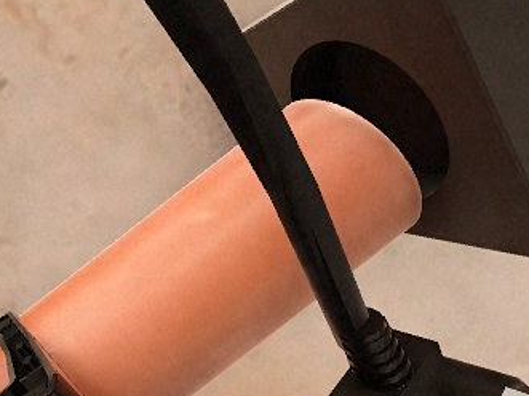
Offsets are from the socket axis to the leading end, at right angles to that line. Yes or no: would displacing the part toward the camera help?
Yes

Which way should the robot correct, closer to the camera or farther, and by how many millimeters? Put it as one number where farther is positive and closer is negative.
-10 mm

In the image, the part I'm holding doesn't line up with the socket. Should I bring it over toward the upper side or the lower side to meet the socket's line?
upper

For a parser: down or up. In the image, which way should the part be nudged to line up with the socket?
up

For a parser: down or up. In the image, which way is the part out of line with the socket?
down

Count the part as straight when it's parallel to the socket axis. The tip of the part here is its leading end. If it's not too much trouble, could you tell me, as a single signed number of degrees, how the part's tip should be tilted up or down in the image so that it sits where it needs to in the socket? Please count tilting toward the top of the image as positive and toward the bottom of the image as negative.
-4°

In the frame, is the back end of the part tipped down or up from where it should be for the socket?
down
